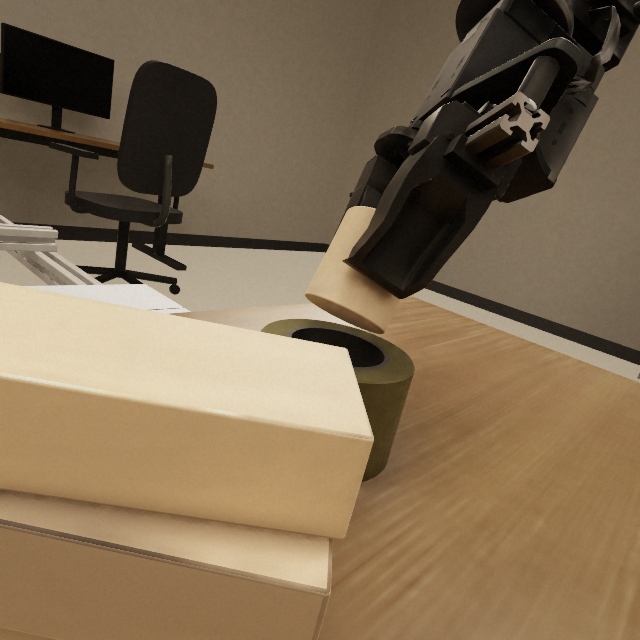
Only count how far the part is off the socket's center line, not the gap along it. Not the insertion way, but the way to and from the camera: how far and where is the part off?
4 mm too close to the camera

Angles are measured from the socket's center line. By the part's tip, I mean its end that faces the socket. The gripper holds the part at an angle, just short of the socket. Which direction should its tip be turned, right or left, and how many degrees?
Right, 12 degrees

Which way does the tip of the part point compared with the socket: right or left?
Left

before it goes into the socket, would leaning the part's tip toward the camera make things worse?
yes
